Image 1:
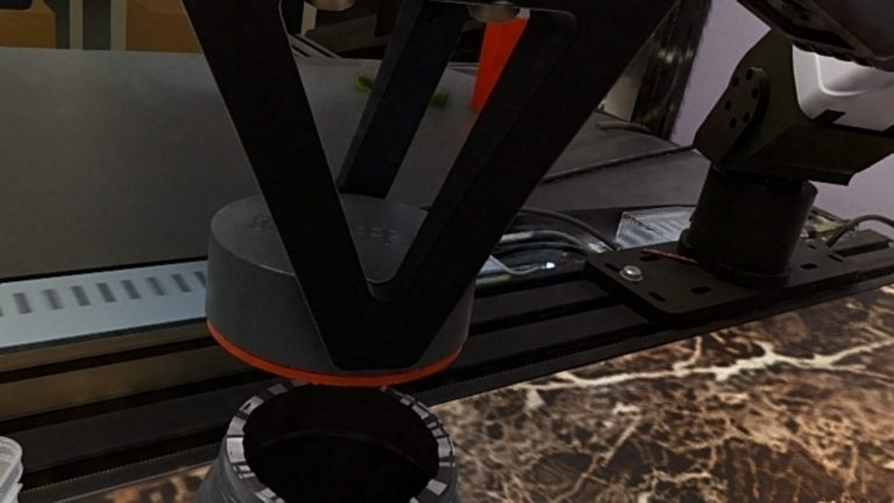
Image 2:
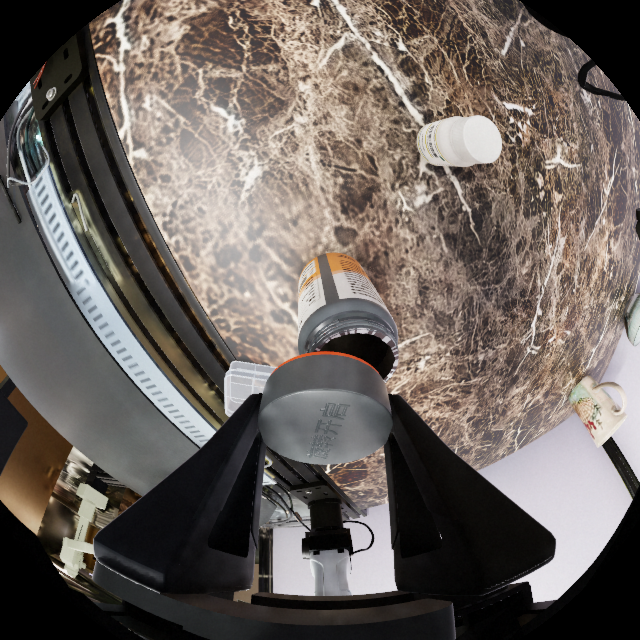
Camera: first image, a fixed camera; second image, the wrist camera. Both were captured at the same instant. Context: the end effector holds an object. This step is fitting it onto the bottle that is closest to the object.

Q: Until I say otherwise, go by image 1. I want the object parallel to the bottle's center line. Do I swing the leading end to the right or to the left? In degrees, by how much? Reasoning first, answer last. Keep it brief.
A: Leading end at (338, 322)
10 mm back along its center line: (343, 275)
If it were straight, that would be at (344, 277)
The difference has a component of 1.2 px to the left
At about 5.24 px/mm, that's 1.2 / 5.24 = 0.2 mm
Its rear end leans asin(0.2 / 10) = 1° that way, so its leading end points to the right
So: left, 1°
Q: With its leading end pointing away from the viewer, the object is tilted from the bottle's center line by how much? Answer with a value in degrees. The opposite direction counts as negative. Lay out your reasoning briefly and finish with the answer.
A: If it were straight, the object would be seen about 60° from end-on
It's seen about 64° from end-on
Its rear end leans 64 - 60 = 4° away from the viewer, so its leading end points toward the viewer
So: -4
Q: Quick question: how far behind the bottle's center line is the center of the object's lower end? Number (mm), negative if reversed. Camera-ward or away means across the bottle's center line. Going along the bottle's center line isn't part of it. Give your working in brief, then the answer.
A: Image 1: leading end at (338, 322), bottle at (344, 441)
Image 2: leading end at (325, 397), bottle at (354, 366)
Let g be the gap along the axis, d the offset away from image 1's camera, and s the offset to the right in image 1
s ≈ -4.5 mm
In image 1 it looks 22.3 mm out along the axis: 0.79 g + 0.62 d + 0.01 s = 22.3
In image 2 it looks 9.4 mm out along the axis: 0.68 g - 0.35 d - 0.64 s = 9.4
Solving: g = 17.0 mm, d = 14.4 mm
So: +14.4
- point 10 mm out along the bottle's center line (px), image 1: (350, 397)
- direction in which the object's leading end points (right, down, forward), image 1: [-0.15, 0.93, 0.34]
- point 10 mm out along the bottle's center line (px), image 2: (358, 381)
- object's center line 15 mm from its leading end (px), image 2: (325, 426)
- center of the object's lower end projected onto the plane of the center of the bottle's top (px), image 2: (322, 370)
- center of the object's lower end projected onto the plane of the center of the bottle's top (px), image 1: (328, 393)
